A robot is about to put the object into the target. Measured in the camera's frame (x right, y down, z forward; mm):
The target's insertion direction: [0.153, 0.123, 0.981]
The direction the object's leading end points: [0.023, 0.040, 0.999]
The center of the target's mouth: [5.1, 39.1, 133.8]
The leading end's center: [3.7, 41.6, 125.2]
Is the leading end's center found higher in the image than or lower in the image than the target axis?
Lower

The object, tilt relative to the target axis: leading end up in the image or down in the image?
Up

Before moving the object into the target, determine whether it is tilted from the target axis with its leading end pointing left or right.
Left
